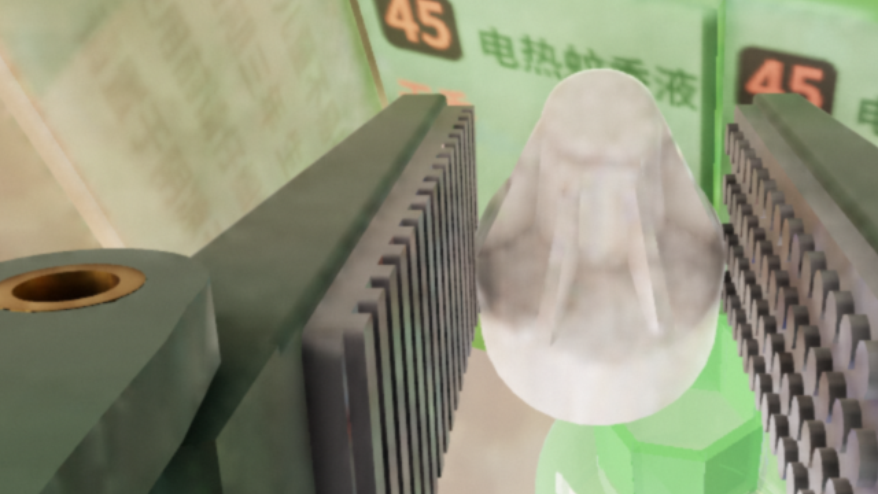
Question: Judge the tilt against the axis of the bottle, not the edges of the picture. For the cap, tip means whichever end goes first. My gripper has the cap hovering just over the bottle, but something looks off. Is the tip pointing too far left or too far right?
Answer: Too far left.

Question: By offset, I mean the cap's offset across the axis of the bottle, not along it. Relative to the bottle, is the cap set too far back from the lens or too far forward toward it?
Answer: Too far back from the lens, 6.2 mm.

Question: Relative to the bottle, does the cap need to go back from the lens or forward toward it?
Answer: Forward toward the lens, 6.2 mm.

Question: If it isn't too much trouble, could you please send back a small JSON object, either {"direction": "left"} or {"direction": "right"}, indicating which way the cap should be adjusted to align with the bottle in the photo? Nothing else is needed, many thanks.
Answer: {"direction": "right"}

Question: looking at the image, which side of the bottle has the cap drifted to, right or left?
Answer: left

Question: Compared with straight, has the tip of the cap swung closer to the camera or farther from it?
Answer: farther

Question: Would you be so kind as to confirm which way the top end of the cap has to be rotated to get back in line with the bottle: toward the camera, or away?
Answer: Away

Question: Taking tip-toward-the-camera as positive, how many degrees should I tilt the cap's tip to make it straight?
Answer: 9 degrees
